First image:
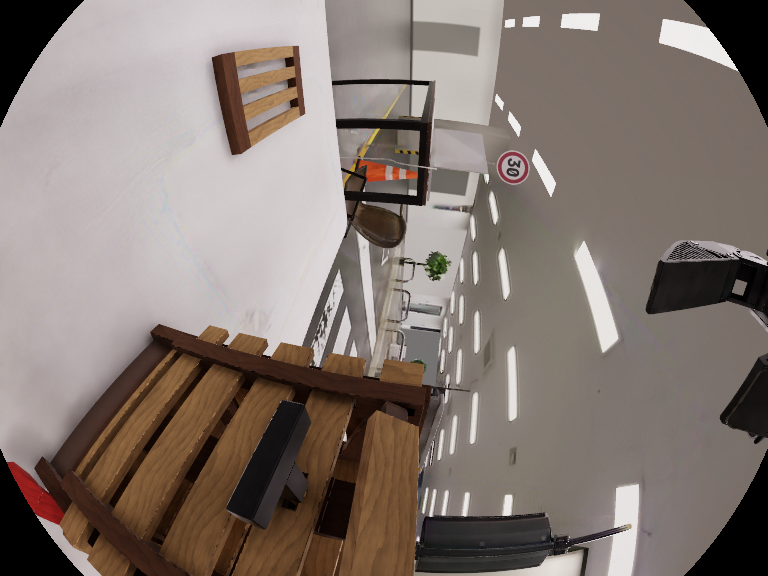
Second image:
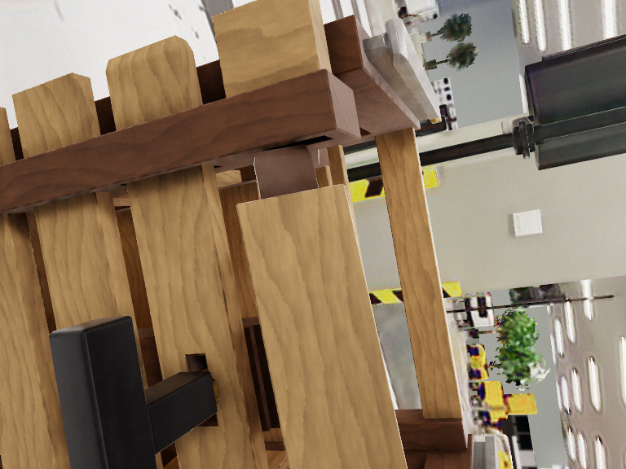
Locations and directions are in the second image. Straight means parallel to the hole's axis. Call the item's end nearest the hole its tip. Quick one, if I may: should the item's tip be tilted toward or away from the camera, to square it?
Toward
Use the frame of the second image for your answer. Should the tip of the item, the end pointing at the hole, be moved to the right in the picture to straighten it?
Yes
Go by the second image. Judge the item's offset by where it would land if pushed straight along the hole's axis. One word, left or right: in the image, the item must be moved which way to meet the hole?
right
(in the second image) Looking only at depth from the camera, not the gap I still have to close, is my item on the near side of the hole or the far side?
It's on the near side.
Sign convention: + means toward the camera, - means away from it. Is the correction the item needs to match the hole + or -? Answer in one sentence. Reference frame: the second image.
The correction is -.
